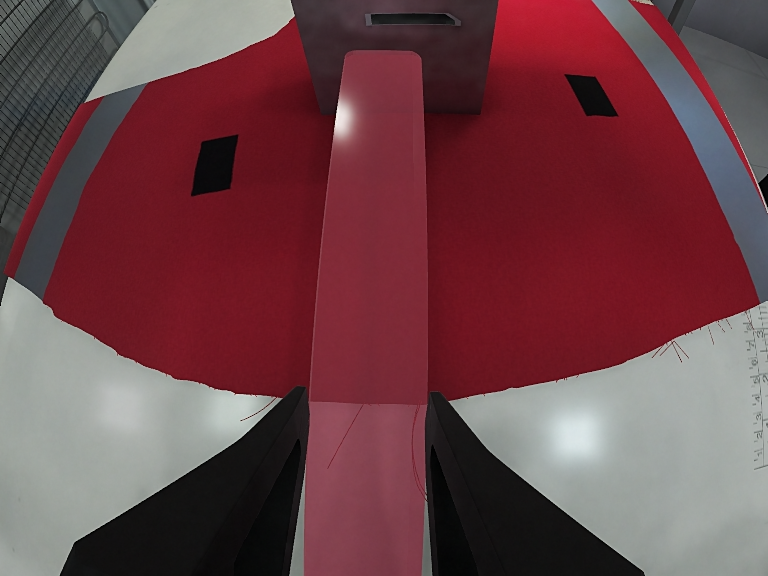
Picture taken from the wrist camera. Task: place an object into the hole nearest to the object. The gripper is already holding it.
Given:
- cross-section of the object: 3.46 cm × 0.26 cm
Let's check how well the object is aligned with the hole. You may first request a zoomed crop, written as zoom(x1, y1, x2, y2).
zoom(210, 0, 530, 320)
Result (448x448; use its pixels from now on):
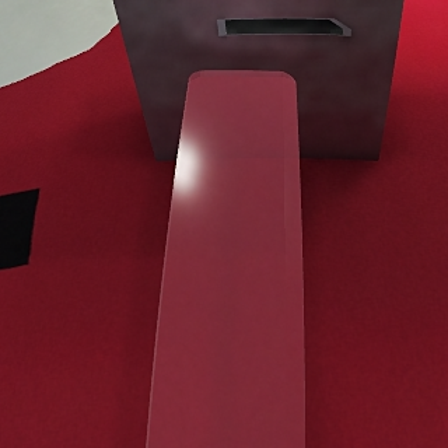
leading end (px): (242, 73)
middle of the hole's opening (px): (284, 26)
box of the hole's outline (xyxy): [224, 18, 343, 34]
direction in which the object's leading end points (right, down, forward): [0.03, -0.95, 0.32]
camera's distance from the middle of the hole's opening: 19.2 cm
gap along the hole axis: 8 mm
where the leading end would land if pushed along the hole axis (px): (244, 59)
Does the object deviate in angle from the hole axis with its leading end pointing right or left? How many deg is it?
left, 1°
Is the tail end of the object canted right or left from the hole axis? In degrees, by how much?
right, 1°
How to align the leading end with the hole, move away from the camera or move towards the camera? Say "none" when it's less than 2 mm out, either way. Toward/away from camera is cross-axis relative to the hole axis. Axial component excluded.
towards
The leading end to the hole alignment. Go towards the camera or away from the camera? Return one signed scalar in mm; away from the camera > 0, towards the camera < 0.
-15
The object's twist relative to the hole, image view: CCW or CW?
CW
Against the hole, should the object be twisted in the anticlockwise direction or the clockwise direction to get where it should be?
anticlockwise
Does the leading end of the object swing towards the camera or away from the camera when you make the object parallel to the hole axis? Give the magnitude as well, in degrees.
away, 2°
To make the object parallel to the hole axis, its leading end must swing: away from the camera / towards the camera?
away
